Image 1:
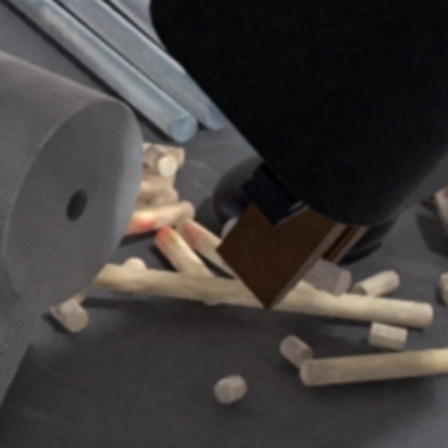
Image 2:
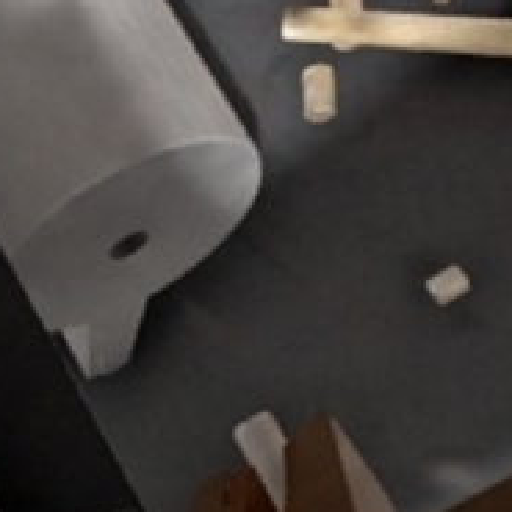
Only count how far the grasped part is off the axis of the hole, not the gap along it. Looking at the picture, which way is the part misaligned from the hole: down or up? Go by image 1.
Up
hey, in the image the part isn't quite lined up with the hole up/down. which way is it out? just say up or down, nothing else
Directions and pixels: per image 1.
up
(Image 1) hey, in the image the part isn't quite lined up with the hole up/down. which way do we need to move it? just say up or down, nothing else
down
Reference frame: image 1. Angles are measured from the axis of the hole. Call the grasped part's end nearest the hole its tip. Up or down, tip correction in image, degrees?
Down 2°
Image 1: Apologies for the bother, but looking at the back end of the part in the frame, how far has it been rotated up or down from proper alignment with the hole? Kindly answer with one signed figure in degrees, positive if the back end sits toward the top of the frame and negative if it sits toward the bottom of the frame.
-2°
